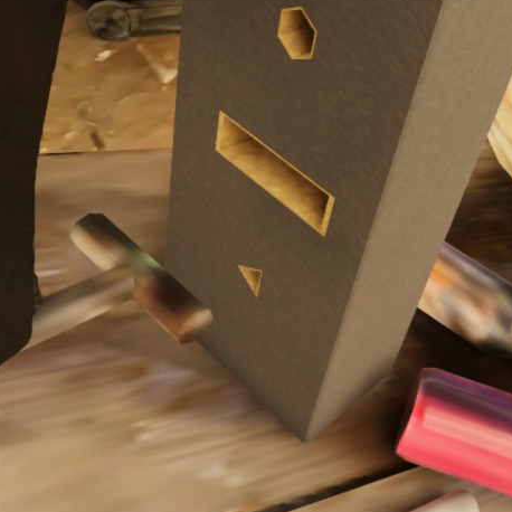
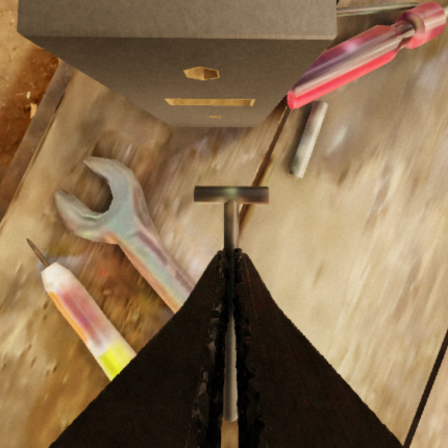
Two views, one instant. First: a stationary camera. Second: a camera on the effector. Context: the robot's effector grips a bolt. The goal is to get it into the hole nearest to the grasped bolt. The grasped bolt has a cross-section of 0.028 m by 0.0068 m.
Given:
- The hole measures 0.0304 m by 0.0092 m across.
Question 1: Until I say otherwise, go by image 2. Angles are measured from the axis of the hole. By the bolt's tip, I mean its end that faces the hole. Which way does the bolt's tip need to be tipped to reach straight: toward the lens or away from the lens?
Toward the lens, by 2°.

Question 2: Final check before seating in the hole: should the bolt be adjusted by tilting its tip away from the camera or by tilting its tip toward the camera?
It should be adjusted by tilting its tip 2° toward the camera.

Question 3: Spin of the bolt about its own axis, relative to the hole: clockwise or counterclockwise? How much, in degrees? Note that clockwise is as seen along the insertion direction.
1° counterclockwise

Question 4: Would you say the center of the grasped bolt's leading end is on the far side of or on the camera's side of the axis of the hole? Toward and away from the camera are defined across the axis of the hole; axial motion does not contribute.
Far side

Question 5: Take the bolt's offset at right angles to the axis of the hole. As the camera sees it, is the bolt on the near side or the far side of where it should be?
the far side

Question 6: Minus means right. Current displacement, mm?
-8 mm

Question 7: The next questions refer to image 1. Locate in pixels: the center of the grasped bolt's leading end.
(158, 268)

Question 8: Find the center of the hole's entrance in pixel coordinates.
(271, 172)

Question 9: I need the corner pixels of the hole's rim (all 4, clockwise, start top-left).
(224, 115), (329, 195), (320, 231), (219, 151)

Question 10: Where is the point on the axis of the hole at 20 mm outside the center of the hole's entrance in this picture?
(188, 206)

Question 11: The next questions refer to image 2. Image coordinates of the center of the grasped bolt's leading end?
(231, 185)

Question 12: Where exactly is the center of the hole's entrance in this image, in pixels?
(210, 102)

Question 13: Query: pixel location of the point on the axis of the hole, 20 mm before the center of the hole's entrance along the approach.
(210, 154)

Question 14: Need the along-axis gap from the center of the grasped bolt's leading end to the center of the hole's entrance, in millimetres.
32

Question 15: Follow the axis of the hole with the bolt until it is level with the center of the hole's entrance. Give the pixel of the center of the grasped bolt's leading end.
(231, 103)

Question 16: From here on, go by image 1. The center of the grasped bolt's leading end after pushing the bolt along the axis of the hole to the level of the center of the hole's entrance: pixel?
(297, 202)
